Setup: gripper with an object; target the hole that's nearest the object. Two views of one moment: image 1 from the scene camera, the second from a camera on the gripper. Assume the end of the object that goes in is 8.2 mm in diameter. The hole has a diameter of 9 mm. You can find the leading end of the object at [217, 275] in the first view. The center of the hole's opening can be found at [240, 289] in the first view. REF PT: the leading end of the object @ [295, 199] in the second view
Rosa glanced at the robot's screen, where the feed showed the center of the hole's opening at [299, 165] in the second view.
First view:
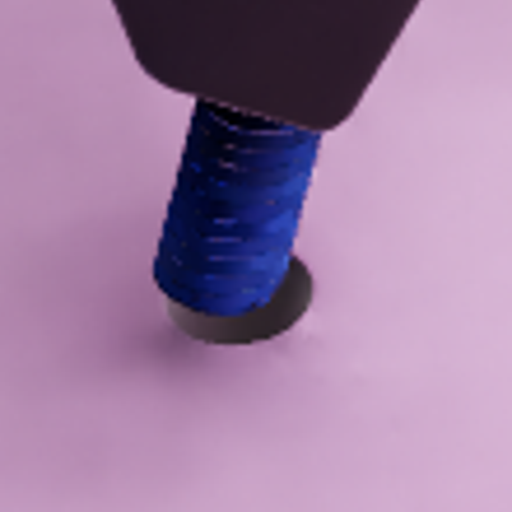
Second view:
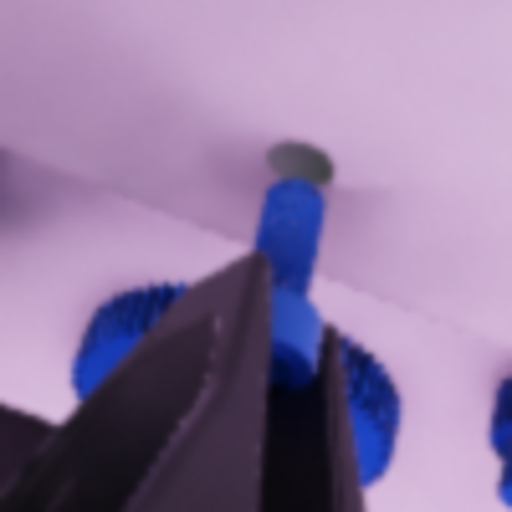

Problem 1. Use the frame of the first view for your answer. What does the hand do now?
Swing the object's back end 8° left, pivoting on its leading end. Move the object 2 mm right and 3 mm farther from the camera. Then guide it straight in.
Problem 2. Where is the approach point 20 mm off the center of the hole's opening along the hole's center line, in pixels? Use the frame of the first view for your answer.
[270, 23]
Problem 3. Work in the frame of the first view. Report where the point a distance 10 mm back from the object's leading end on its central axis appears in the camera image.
[254, 140]
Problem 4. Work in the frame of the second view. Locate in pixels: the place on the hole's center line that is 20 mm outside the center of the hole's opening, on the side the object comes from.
[261, 285]
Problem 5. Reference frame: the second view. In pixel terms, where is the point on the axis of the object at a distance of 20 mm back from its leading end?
[273, 317]
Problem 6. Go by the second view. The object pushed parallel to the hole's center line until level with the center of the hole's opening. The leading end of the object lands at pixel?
[301, 180]
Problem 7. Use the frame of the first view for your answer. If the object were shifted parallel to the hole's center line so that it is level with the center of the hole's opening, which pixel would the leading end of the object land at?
[212, 320]
